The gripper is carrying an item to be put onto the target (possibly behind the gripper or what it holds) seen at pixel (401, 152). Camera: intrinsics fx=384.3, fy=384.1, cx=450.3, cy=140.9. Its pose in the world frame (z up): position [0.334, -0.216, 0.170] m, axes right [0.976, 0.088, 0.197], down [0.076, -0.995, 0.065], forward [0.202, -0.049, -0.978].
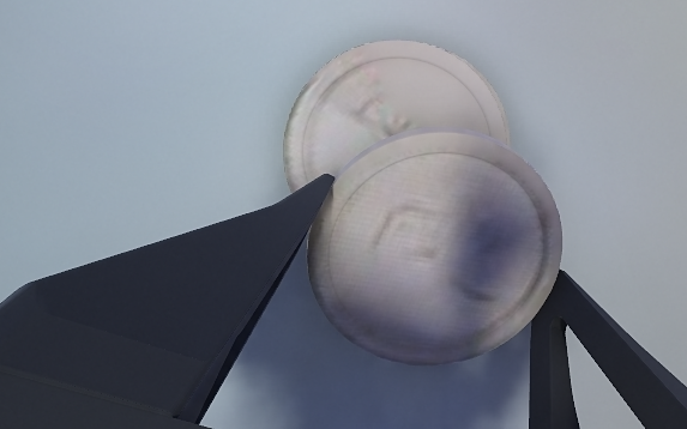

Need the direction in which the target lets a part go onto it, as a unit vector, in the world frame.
[0.00, 0.00, -1.00]
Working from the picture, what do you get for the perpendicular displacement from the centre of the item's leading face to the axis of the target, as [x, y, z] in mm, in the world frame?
[-13.0, 28.1, 0.0]
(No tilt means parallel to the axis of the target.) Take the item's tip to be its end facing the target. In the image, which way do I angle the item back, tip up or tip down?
Tip down
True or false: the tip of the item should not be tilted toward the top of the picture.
True
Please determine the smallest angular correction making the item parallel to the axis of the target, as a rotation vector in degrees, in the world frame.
[-10, 3, 0]
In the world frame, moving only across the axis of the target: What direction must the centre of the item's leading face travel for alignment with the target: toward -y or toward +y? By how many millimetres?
28 mm +y
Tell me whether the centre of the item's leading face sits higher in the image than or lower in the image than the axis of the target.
lower
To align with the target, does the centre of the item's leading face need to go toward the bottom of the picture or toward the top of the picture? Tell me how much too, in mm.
29 mm up
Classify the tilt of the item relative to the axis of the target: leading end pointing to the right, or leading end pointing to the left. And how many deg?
3.7° right
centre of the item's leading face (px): [437, 244]
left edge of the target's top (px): [281, 154]
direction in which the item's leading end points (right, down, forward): [-0.13, -0.23, 0.97]
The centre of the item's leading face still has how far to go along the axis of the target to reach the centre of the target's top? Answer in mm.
Can't tell exactly from nearly end-on: probably 3 to 18 mm. A look from the side would help.
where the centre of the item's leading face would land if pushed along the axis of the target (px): [431, 231]
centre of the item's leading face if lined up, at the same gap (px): [404, 156]
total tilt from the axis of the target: 10.0°
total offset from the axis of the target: 31 mm
